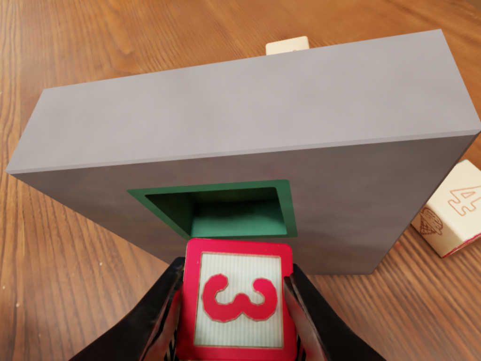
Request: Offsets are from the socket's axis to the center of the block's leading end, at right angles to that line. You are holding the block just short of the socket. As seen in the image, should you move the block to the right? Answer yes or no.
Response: No
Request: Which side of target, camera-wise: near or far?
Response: Far.
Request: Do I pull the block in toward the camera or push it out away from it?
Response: Pull it in toward the camera, 11.2 mm.
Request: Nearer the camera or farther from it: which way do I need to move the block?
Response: Nearer the camera.
